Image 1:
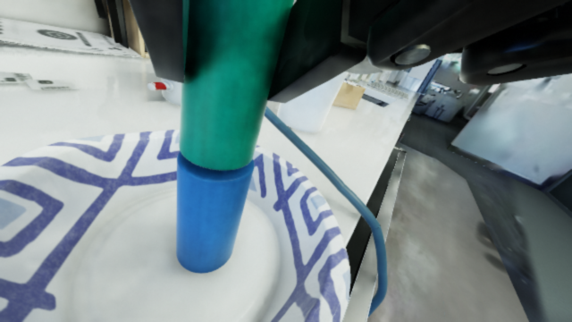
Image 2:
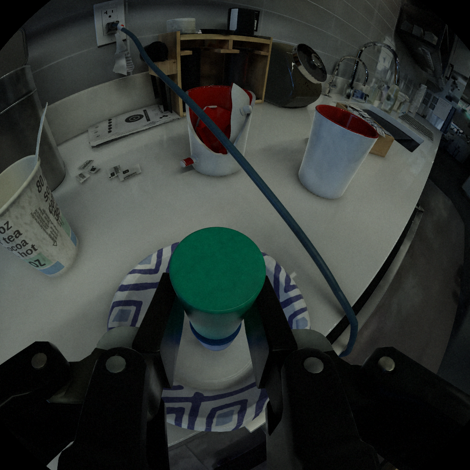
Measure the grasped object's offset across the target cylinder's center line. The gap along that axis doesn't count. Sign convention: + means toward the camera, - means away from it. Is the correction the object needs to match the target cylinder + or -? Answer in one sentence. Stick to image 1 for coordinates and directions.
The correction is +.
